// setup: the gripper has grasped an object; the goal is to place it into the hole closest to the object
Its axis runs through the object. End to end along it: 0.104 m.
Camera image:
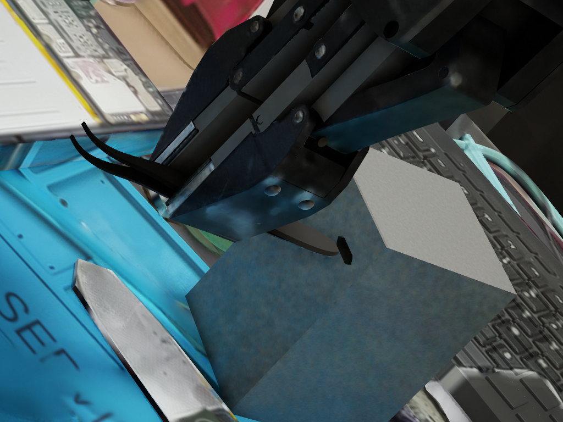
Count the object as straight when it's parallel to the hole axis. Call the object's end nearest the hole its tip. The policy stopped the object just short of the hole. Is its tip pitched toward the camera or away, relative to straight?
Its tip is pitched away from the camera.
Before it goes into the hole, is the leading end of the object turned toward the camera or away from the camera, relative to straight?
away
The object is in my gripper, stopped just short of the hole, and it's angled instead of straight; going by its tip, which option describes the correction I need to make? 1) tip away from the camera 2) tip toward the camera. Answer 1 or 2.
2
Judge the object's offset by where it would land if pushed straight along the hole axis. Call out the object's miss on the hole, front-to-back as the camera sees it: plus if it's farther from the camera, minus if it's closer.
-9 mm
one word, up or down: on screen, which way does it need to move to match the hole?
up
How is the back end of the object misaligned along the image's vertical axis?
Tilted up
